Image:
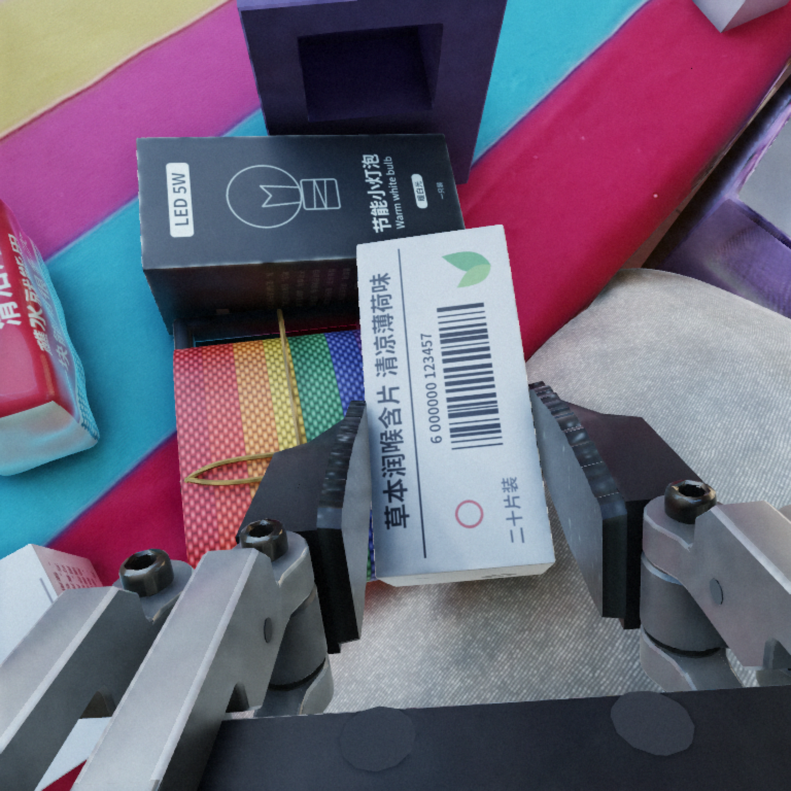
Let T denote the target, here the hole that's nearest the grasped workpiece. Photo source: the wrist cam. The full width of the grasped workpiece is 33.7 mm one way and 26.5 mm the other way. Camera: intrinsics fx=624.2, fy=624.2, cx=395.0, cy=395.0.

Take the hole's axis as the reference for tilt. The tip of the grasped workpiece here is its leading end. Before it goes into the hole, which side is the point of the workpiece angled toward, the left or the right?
It's angled toward the right.

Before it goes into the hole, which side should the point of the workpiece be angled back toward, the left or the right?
It should be angled back toward the left.

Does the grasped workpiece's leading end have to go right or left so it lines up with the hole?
Left

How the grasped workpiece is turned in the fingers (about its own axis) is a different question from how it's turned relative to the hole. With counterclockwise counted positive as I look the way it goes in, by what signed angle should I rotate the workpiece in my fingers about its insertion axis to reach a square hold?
-2.8°

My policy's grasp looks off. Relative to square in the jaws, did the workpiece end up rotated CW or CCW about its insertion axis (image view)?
CCW

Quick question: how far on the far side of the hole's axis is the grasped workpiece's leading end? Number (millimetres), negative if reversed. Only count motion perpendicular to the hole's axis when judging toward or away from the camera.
8.0

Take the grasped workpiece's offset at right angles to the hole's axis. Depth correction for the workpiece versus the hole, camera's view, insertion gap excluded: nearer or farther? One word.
nearer

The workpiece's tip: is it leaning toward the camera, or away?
away

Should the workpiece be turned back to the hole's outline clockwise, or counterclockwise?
clockwise

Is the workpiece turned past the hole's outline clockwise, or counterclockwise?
counterclockwise
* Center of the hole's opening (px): (370,76)
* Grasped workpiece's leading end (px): (432,263)
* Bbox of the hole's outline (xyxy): [295, 22, 444, 123]
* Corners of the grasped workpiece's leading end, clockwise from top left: (355,242), (503,222), (500,282), (374,298)
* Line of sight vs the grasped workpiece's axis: 57.9°
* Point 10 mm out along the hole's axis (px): (376,107)
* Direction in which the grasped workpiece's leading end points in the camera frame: [-0.07, -0.93, 0.35]
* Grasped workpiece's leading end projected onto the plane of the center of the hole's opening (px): (400,93)
